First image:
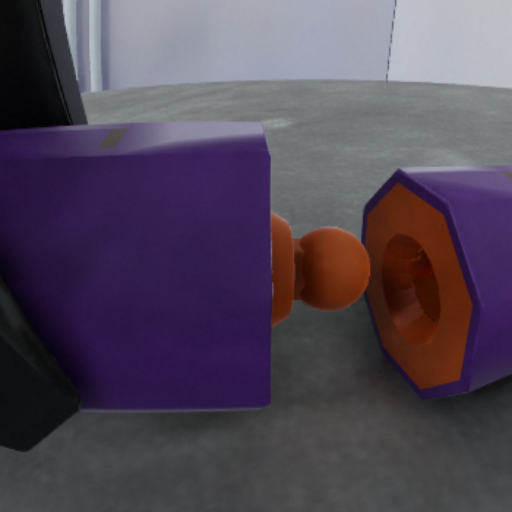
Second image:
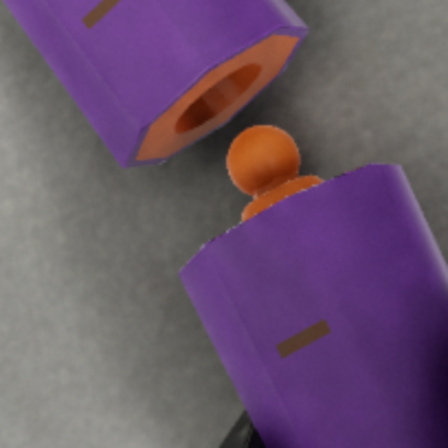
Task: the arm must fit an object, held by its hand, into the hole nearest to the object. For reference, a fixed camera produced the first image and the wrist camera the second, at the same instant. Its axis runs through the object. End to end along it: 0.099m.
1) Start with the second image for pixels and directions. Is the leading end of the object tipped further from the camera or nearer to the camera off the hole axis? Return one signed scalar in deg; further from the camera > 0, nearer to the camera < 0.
2
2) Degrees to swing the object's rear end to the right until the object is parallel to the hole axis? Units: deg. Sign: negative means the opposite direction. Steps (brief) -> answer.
Leading end at [248, 129]
30 mm back along its center line: [334, 307]
If it were straight, that would be at [372, 283]
The difference has a component of 44.8 px to the left
At about 6.84 px/mm, that's 44.8 / 6.84 = 6.5 mm
Its rear end leans asin(6.5 / 30) = 13° that way, so its leading end points to the right
Answer: 13
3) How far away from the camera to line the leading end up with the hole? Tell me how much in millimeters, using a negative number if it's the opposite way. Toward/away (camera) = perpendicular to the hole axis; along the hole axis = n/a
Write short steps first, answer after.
The second image: leading end at [248, 129], hole at [218, 97]
The first image: leading end at [368, 268], hole at [409, 289]
Let g be the gap along the axis, d the offset away from the second image's camera, and s the offset to the right in the second image
s ≈ 0.5 mm
In the second image it looks 6.7 mm out along the axis: 0.97 g + 0.23 d = 6.7
In the first image it looks -4.0 mm across the axis (down is positive): 0.6 d + 0.8 s = -4.0
Solving: g = 8.6 mm, d = -7.3 mm
Answer: 7.3
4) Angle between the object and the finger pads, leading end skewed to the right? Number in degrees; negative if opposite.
-1
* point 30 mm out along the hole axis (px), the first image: [214, 336]
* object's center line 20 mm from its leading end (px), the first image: [218, 270]
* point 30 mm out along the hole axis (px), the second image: [336, 243]
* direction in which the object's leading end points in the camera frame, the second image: [-0.46, -0.86, 0.22]
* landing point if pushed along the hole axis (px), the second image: [214, 87]
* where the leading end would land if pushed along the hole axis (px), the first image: [422, 257]
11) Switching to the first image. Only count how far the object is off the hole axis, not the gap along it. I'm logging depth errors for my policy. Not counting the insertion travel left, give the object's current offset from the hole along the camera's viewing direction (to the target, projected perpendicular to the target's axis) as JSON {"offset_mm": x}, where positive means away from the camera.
{"offset_mm": -6.0}
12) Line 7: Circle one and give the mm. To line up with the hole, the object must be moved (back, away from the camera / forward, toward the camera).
Back, away from the camera, 6.0 mm
